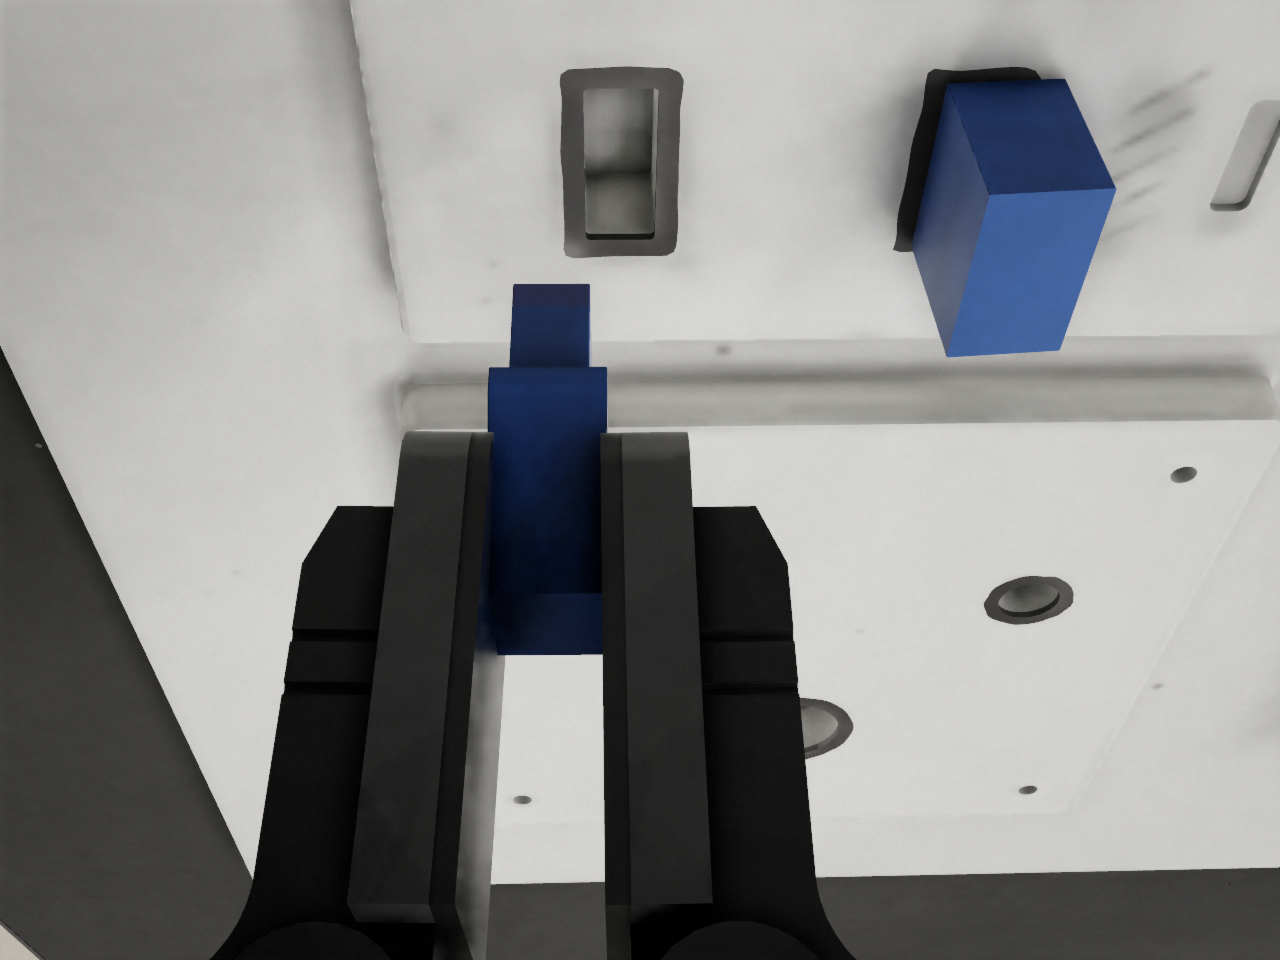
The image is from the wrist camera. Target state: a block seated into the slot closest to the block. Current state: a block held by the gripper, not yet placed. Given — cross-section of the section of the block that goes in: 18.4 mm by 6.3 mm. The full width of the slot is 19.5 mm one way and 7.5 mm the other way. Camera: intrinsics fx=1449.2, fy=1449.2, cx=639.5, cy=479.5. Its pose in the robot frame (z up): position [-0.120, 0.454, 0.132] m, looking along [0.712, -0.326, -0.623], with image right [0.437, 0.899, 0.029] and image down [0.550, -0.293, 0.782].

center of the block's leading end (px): (555, 355)
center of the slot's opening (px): (620, 167)
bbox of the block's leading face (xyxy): [513, 283, 593, 419]
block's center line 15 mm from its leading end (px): (552, 498)
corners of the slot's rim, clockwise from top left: (582, 88), (660, 87), (655, 240), (584, 240)
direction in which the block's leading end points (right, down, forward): [-0.01, -0.82, 0.57]
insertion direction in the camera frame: [-0.03, -0.78, 0.62]
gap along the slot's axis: 29 mm
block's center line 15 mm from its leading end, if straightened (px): (554, 491)
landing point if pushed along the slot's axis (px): (558, 143)
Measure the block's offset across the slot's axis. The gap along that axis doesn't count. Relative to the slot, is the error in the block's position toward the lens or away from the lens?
Toward the lens
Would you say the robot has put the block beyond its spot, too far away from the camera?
No
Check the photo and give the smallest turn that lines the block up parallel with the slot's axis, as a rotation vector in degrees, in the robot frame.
[-3, -3, 0]
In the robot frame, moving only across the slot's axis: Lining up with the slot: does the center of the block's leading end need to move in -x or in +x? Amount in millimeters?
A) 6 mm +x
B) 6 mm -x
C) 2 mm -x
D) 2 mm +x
A
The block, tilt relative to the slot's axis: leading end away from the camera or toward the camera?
toward
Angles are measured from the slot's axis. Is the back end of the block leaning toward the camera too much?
No
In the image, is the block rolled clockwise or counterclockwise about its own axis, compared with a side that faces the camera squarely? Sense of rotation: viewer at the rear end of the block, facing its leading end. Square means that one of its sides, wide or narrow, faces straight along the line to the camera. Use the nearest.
counterclockwise
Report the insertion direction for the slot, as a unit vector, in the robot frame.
[0.00, 0.00, -1.00]
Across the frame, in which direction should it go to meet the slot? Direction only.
right
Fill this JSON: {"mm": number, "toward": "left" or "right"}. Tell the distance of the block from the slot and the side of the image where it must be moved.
{"mm": 6, "toward": "right"}
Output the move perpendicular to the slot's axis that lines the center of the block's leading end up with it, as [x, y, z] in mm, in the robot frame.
[5.6, 4.2, 0.0]
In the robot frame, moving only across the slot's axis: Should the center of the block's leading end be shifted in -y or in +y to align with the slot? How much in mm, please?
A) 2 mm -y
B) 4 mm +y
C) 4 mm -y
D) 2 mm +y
B
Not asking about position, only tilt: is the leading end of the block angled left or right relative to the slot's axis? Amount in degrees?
right, 1 degree
